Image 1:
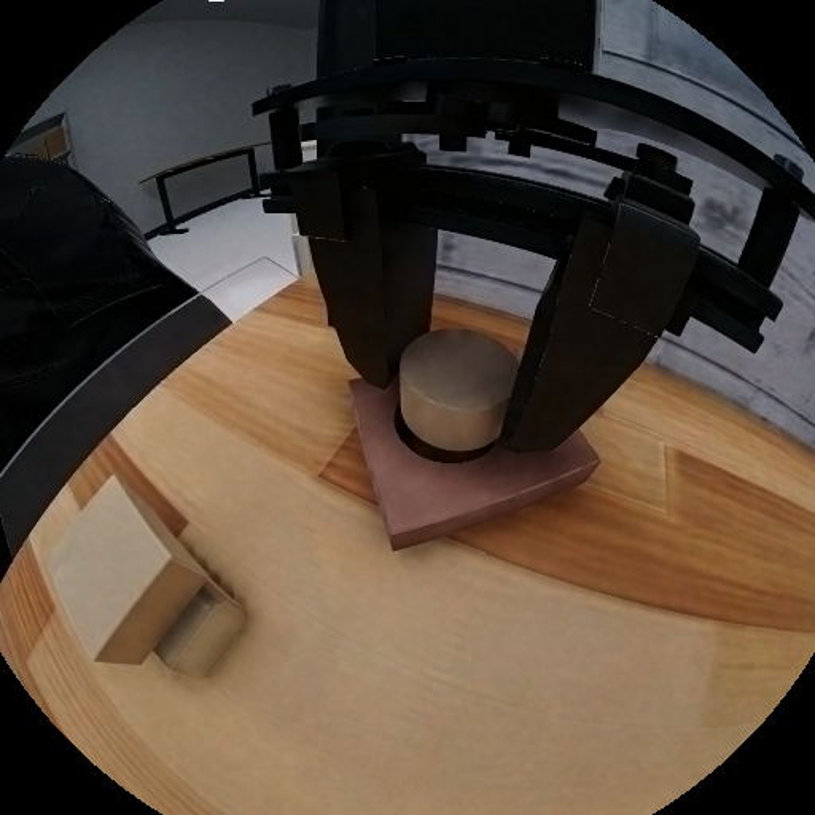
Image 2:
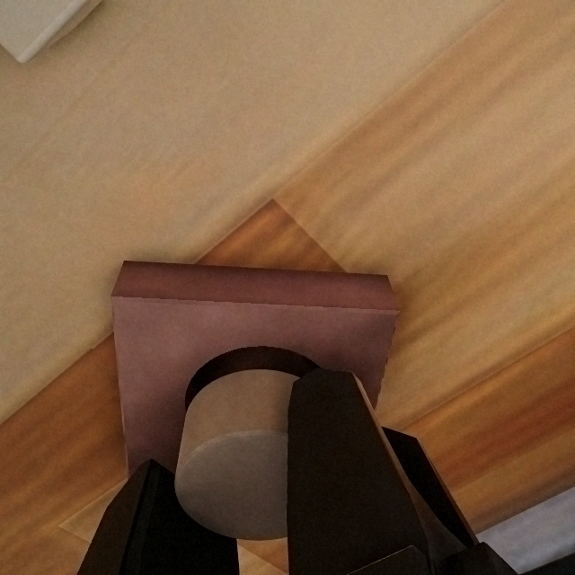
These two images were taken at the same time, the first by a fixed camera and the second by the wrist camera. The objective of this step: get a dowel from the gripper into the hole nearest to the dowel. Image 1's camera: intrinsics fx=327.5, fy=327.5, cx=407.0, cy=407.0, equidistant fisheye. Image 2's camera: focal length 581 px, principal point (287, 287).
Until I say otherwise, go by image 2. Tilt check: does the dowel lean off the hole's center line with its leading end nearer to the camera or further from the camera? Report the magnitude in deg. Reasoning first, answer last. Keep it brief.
Leading end at (260, 424)
10 mm back along its center line: (259, 468)
If it were straight, that would be at (260, 469)
The difference has a component of 0.5 px nearer to the camera
At about 3.97 px/mm, that's 0.5 / 3.97 = 0.1 mm
Its rear end leans asin(0.1 / 10) = 1° that way, so its leading end points further from the camera
=> 1 degree further
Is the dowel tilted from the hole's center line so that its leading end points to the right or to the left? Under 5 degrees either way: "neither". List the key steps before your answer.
Leading end at (260, 424)
10 mm back along its center line: (259, 468)
If it were straight, that would be at (260, 469)
The difference has a component of 1.3 px to the left
At about 6.01 px/mm, that's 1.3 / 6.01 = 0.2 mm
Its rear end leans asin(0.2 / 10) = 1° that way, so its leading end points to the right
=> neither
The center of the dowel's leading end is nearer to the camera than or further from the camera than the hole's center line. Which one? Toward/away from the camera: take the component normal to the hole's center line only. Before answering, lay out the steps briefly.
Image 2: leading end at (260, 424), hole at (260, 404)
Image 1: leading end at (455, 406), hole at (448, 417)
Let g be the gap along the axis, d the offset away from image 2's camera, and s the offset to the right in image 2
s ≈ 0.0 mm
In image 2 it looks 3.6 mm out along the axis: 0.71 g + 0.71 d = 3.6
In image 1 it looks 1.3 mm across the axis (right is positive): 0.85 d - 0.53 s = 1.3
Solving: g = 3.5 mm, d = 1.5 mm
=> further
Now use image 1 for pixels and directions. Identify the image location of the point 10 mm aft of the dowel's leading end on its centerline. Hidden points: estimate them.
(459, 377)
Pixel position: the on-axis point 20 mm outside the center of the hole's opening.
(456, 355)
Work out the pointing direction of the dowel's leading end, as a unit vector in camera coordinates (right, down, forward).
[0.00, 0.66, 0.75]
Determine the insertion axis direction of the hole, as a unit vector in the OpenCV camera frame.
[0.00, 0.68, 0.74]
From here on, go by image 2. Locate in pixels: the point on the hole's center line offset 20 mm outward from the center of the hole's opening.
(260, 496)
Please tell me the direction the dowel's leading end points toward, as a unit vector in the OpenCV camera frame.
[-0.02, -0.54, 0.84]
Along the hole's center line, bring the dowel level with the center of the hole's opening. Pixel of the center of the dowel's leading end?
(260, 410)
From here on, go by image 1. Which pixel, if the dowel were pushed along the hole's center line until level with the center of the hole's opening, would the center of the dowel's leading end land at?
(453, 416)
